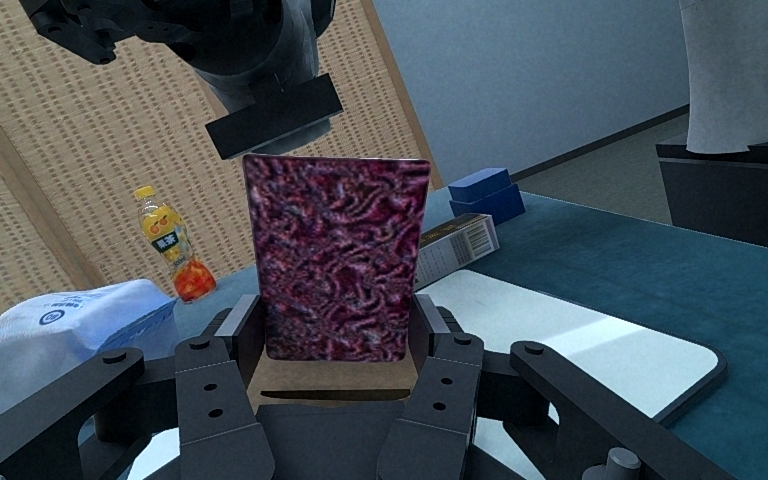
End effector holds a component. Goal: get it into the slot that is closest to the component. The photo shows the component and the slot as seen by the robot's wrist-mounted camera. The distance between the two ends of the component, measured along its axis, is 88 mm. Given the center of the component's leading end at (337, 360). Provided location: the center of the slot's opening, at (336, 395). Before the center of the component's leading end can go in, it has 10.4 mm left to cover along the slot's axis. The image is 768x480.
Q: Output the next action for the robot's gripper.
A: Tilt the component's back end 8 degrees away from the camera, pivoting on its leading end. Move the component 8.7 mm towards the camera. Then guide it straight in.
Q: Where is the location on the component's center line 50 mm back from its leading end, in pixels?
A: (337, 261)
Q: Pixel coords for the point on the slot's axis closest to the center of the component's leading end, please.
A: (336, 375)
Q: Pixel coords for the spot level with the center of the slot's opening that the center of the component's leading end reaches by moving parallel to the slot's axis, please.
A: (336, 380)
